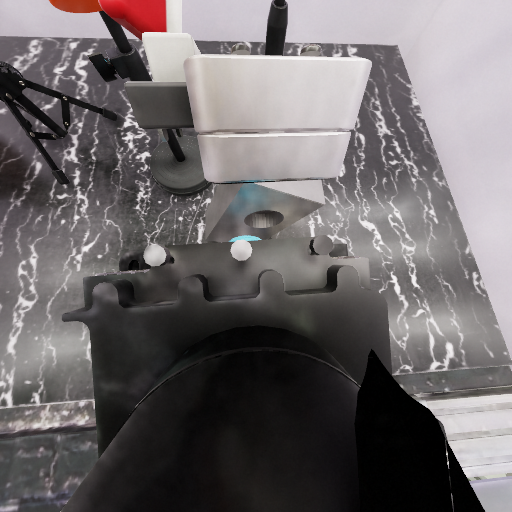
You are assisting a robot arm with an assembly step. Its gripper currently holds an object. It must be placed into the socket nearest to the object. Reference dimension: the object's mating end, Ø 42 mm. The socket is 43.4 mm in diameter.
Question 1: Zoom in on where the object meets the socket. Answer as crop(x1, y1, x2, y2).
crop(190, 160, 320, 290)
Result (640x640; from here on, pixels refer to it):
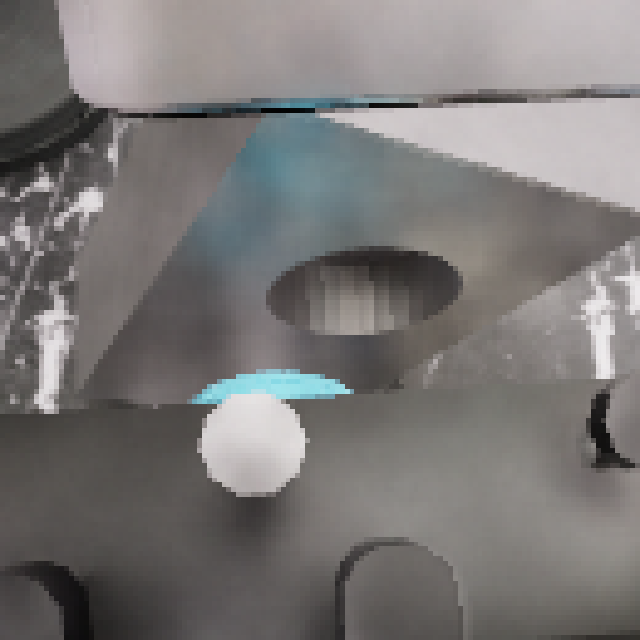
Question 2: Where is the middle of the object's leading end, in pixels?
[273, 404]
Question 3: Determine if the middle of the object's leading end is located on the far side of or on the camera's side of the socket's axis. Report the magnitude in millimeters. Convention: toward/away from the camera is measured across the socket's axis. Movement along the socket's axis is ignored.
Unclear from this view: somewhere between 12.0 mm to the camera's side and 1.0 mm to the camera's side. A closer look or another angle would help.
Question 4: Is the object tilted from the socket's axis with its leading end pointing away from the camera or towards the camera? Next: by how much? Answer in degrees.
Away, 7.6°
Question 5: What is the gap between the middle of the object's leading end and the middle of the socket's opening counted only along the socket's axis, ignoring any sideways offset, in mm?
25.6 mm
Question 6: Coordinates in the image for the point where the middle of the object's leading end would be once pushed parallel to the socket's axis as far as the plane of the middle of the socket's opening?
[267, 290]
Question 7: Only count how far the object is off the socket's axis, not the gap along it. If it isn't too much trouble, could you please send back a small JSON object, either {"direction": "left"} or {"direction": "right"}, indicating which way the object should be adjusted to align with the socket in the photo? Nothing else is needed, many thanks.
{"direction": "right"}
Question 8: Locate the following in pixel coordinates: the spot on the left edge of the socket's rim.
[265, 302]
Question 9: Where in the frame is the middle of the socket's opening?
[363, 296]
